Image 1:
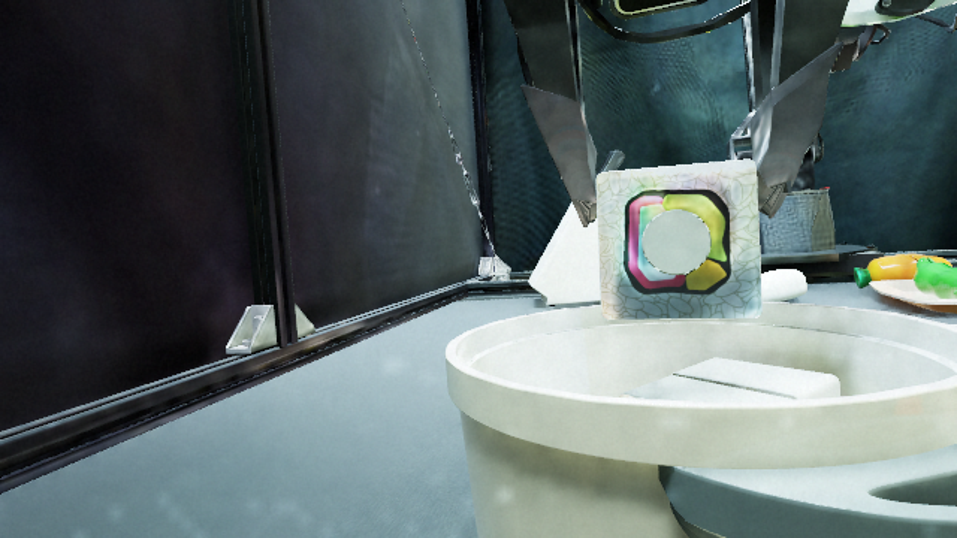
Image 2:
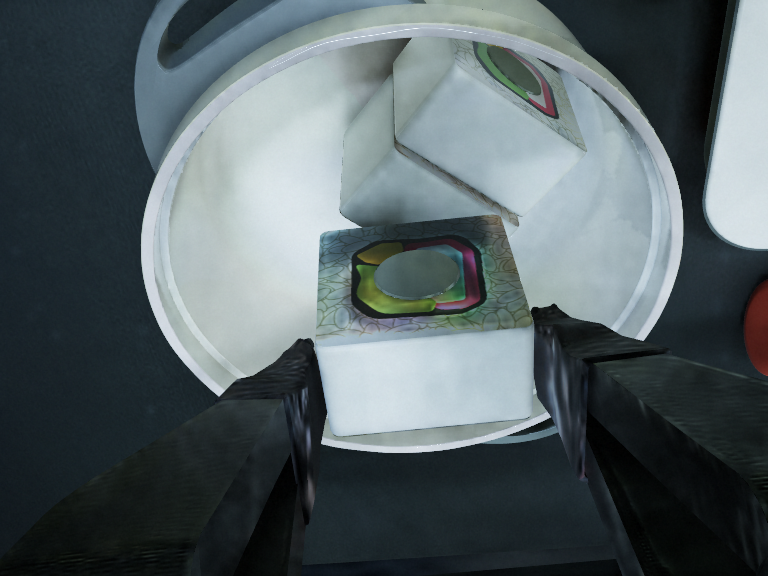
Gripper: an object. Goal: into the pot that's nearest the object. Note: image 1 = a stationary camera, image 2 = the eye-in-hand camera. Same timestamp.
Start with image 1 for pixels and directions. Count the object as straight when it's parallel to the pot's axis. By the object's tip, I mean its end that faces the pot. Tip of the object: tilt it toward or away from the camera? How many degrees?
Away, 5°

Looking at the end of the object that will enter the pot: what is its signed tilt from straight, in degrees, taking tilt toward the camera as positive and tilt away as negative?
5°

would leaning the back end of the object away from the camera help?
no

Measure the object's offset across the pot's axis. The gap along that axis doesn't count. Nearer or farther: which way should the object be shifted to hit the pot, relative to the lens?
Nearer

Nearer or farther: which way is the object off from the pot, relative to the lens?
Farther
